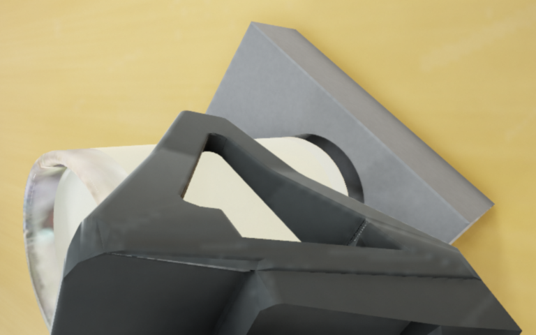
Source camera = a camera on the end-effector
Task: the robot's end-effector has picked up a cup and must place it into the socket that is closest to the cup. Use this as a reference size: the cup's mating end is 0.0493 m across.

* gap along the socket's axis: 10 mm
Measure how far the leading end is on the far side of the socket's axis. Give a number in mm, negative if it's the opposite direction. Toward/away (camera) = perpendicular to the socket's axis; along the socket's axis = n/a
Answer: -3
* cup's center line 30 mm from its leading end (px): (240, 216)
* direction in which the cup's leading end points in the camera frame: [0.67, -0.13, 0.73]
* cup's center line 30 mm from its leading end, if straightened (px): (243, 216)
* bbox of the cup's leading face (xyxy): [253, 138, 351, 260]
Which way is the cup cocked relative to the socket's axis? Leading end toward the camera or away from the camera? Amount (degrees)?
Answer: toward, 2.7°
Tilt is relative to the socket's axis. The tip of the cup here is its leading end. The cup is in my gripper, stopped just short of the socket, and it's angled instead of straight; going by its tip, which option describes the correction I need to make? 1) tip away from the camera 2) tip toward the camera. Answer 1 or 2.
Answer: 1
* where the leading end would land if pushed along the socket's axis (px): (312, 195)
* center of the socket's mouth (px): (306, 196)
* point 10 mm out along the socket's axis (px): (291, 201)
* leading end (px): (297, 199)
